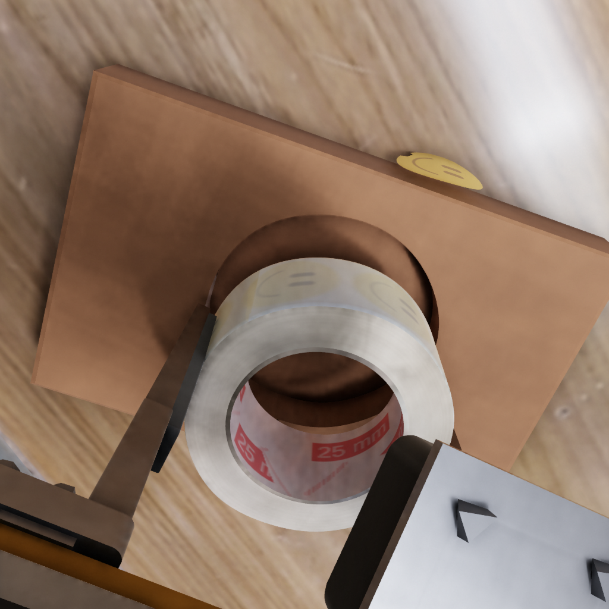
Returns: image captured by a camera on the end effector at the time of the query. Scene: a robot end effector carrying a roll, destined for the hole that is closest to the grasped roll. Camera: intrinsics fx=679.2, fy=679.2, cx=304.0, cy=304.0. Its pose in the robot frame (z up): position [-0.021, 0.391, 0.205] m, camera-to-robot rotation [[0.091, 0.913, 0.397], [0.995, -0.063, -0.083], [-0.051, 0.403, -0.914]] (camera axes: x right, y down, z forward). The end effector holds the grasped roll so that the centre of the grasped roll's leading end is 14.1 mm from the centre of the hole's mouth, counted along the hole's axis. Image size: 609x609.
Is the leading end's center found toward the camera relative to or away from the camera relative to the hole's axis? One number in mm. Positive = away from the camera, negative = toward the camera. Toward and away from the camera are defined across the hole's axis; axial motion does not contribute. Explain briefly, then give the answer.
Leading end at [317, 365], hole at [318, 327]
Gap along the axis ≈ 14.1 mm
Pushed straight in, it lands at [318, 343]
Its miss has a component of 15.4 px away from the camera
Scale that way ≈ 2.98 px/mm
Offset = 15.4 / 2.98 = 5.2 mm
Answer: +5.2
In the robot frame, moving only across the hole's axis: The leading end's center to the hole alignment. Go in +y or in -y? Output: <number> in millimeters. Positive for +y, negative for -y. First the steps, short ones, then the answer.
Move right ≈ -0.4 mm, along [0.15, 0.99, 0.00]
Move away from the camera ≈ -5.2 mm, along [0.99, -0.15, 0.00]
y: -0.4 × 0.99 + -5.2 × -0.15 = 0.4 mm
Answer: +0.4
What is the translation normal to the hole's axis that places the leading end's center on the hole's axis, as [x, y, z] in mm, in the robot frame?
[-5.2, 0.4, 0.0]
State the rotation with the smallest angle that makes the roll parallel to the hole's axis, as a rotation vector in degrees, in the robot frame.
[0, -2, 0]
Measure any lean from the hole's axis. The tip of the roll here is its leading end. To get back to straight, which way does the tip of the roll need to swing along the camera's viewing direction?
Away from the camera
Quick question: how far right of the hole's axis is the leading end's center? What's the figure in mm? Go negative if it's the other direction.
+0.4
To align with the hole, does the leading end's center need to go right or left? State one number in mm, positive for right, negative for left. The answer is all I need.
-0.4
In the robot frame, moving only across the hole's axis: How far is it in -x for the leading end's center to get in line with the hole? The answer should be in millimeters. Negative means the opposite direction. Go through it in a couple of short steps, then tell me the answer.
Move right ≈ -0.4 mm, along [0.15, 0.99, 0.00]
Move away from the camera ≈ -5.2 mm, along [0.99, -0.15, 0.00]
x: -0.4 × 0.15 + -5.2 × 0.99 = -5.2 mm
Answer: +5.2
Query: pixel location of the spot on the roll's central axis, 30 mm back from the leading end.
[314, 428]
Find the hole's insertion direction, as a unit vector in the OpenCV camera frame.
[0.05, -0.40, 0.91]
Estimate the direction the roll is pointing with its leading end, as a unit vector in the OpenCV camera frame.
[0.04, -0.43, 0.90]
